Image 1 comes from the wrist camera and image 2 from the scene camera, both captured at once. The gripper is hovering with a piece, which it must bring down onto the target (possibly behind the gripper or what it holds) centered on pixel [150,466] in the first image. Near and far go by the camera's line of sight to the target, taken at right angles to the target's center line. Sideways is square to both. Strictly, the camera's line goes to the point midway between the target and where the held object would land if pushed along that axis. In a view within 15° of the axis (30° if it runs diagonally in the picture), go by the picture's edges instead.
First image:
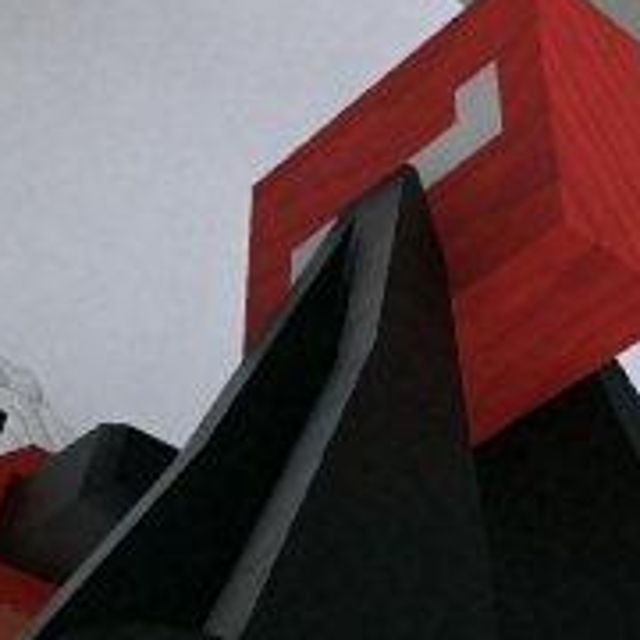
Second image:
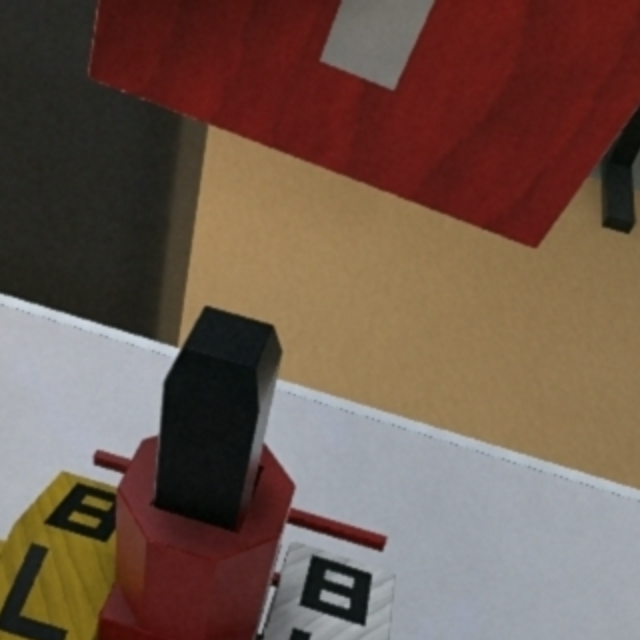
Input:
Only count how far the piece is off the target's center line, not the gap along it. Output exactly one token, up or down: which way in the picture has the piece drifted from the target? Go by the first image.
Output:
up

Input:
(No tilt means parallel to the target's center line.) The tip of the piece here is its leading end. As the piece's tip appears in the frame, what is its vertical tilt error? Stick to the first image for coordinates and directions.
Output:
Tip tilted down

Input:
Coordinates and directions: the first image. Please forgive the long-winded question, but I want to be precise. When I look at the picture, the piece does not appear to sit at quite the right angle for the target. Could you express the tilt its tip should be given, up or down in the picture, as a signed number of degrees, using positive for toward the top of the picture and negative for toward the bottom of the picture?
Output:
+3°

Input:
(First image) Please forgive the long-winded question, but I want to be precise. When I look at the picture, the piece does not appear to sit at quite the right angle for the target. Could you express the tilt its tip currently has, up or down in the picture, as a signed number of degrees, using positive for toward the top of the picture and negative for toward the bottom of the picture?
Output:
-3°

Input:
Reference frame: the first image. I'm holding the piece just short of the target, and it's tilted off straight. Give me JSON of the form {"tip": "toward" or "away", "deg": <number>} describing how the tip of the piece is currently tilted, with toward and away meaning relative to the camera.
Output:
{"tip": "toward", "deg": 9}

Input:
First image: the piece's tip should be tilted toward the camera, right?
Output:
no

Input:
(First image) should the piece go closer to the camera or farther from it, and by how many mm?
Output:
closer to the camera, 6.2 mm

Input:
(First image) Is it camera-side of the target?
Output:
No.

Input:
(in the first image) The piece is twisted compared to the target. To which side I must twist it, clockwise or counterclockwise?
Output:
Clockwise
